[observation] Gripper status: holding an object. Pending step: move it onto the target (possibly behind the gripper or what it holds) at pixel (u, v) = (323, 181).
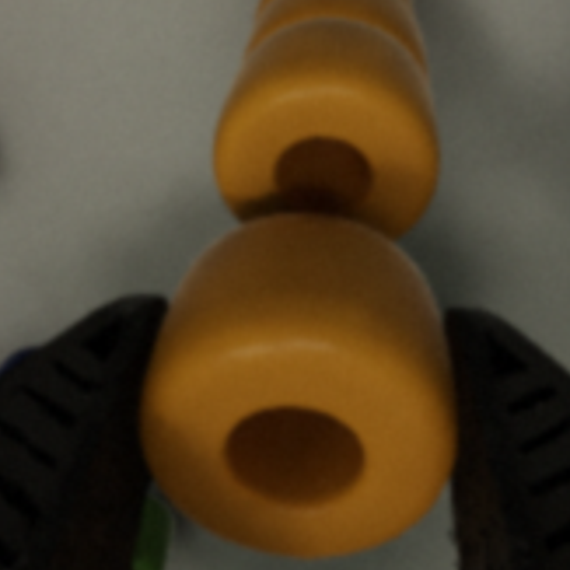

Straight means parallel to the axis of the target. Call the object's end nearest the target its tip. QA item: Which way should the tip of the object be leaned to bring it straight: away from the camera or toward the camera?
The tip should be leaned 7° toward the camera.

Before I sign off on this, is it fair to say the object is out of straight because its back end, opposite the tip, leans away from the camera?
No

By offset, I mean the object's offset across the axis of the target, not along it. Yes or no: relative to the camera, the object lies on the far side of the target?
Yes

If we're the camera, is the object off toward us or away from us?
away from us
